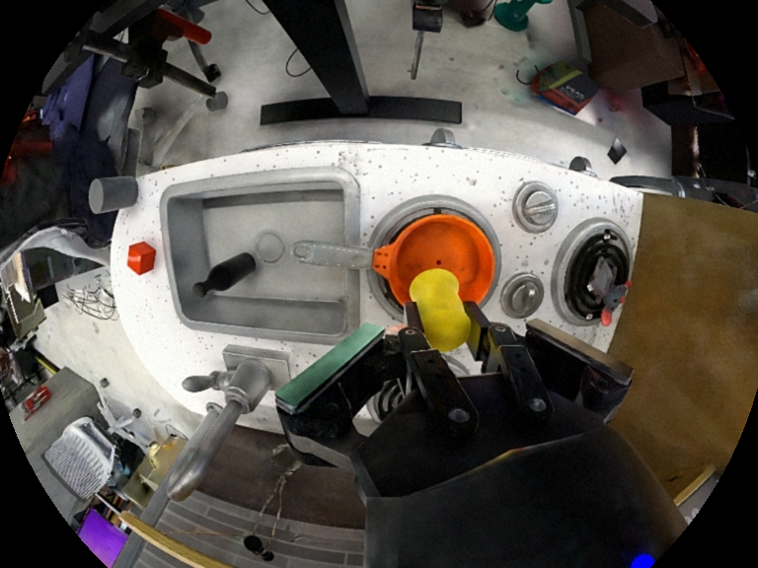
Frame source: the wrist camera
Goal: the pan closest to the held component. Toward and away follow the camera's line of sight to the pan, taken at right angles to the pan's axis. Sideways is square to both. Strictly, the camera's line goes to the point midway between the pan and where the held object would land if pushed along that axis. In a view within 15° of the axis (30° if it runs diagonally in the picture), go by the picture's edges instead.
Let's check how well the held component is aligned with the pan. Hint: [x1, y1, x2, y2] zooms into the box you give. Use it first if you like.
[290, 130, 530, 370]
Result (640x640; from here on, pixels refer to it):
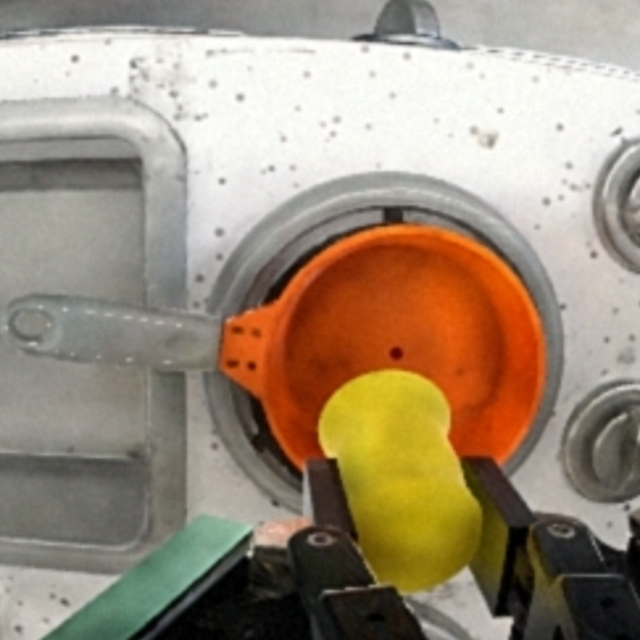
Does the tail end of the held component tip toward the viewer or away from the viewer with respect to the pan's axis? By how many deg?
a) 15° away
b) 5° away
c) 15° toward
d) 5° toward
a
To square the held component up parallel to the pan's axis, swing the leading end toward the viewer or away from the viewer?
Away
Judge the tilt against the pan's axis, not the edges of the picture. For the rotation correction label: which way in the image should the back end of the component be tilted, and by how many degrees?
Right, 8°
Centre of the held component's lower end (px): (384, 425)
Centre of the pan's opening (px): (407, 373)
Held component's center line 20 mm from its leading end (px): (396, 476)
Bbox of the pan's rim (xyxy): [268, 235, 536, 499]
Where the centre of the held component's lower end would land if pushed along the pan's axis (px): (367, 387)
